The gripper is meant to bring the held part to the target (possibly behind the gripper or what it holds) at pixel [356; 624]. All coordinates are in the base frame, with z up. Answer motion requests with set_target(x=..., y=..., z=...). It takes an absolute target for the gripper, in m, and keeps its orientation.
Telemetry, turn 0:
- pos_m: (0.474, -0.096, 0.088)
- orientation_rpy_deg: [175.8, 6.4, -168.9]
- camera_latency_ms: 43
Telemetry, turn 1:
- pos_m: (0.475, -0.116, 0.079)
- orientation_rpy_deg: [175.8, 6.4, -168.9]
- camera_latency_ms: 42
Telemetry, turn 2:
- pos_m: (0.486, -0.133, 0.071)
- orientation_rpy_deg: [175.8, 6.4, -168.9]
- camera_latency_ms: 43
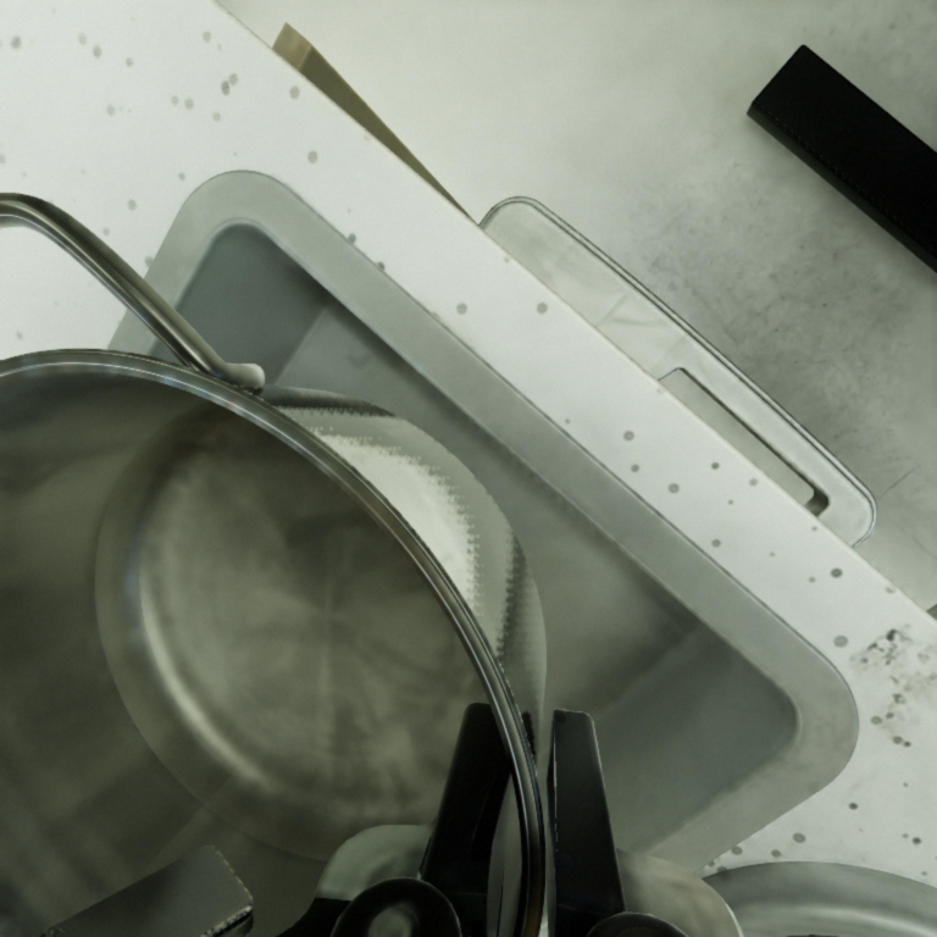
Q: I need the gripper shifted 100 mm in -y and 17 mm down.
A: set_target(x=0.486, y=-0.233, z=0.054)
